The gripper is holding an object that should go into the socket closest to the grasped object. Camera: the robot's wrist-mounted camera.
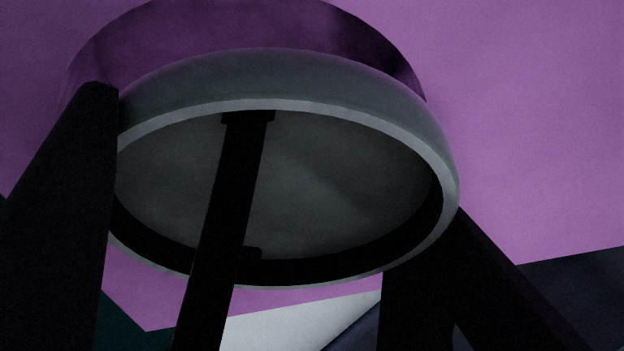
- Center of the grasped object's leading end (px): [273, 162]
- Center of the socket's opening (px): [248, 150]
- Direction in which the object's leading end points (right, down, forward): [-0.02, -0.83, 0.56]
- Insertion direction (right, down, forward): [-0.05, -0.74, 0.67]
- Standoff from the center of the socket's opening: 6 mm
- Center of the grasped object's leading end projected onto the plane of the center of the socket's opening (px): [273, 134]
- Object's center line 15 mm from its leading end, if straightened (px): [274, 252]
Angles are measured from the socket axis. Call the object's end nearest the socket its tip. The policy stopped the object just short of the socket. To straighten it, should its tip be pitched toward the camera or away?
Its tip should be pitched away from the camera.
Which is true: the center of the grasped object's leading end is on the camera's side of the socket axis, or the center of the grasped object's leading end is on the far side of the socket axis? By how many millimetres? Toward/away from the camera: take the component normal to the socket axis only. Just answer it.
3 mm to the camera's side
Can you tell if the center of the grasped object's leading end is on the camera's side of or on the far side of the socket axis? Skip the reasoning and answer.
Camera's side
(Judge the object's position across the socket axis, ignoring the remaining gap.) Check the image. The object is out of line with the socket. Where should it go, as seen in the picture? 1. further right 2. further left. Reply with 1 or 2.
2
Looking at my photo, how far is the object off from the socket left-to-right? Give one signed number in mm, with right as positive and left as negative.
+4 mm
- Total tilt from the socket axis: 9°
